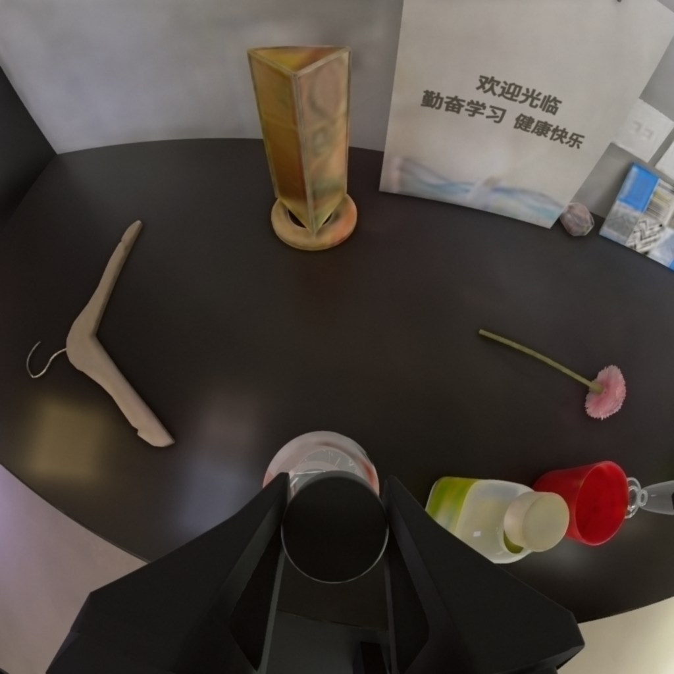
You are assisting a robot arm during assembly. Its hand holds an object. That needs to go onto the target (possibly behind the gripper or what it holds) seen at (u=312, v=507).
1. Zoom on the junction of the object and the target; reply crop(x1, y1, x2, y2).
crop(240, 390, 470, 620)
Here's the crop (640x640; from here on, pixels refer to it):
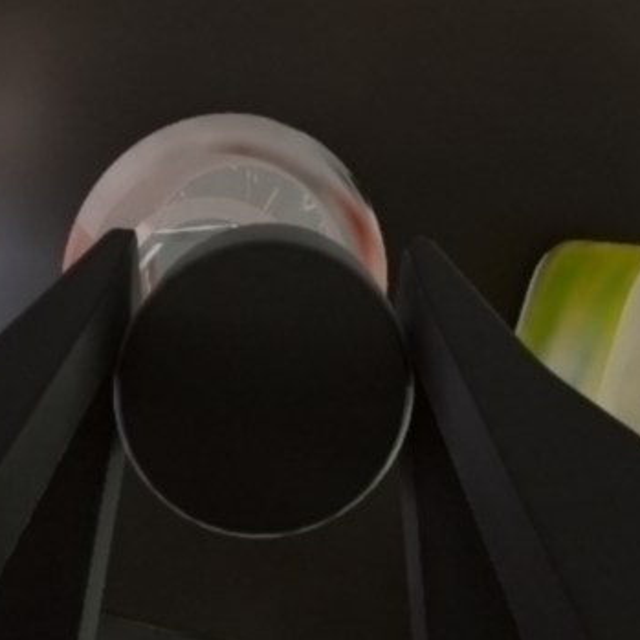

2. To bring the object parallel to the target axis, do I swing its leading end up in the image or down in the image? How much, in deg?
down, 4°

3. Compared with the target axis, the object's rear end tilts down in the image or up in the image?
down

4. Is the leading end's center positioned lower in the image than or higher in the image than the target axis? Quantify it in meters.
lower, 0.002 m

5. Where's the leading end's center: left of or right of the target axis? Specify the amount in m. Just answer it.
right, 0.008 m

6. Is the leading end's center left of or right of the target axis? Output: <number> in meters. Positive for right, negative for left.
+0.008
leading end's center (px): (265, 361)
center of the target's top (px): (199, 325)
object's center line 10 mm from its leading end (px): (264, 384)
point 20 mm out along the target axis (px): (186, 349)
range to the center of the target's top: 12.7 cm
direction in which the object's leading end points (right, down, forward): [0.01, 0.29, 0.96]

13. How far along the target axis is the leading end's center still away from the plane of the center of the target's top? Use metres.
Can't tell exactly when looking along the axis: about 0.012 to 0.025 m. A side view would settle it.
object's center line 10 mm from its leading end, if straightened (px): (264, 378)
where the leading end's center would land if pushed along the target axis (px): (265, 341)
